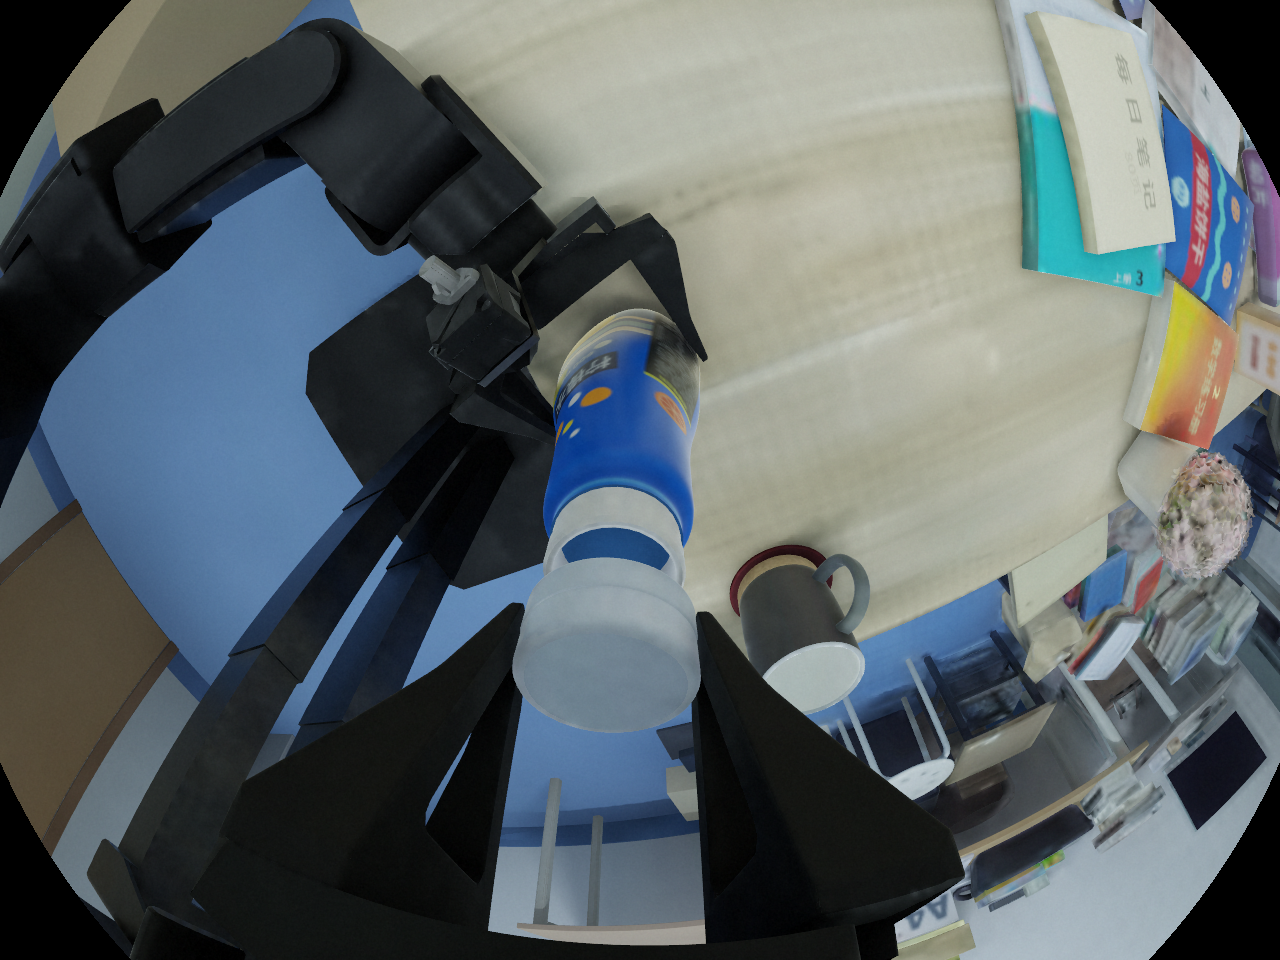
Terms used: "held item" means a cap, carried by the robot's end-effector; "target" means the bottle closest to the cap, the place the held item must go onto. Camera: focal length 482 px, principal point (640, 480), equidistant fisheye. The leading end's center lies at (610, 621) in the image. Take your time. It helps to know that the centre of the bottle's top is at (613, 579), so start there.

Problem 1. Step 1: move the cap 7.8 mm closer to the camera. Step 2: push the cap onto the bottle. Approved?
Yes. It's already straight, so go ahead.
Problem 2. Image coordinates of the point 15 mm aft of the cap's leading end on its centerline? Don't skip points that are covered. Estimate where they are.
(606, 669)
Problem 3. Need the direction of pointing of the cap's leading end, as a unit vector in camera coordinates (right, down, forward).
[0.01, -0.48, 0.88]
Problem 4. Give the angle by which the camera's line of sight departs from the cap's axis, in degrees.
46
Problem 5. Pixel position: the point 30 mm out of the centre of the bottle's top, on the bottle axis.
(607, 674)
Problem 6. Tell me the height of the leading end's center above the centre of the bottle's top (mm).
7.1
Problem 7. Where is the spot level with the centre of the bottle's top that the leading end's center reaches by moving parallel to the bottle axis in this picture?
(611, 602)
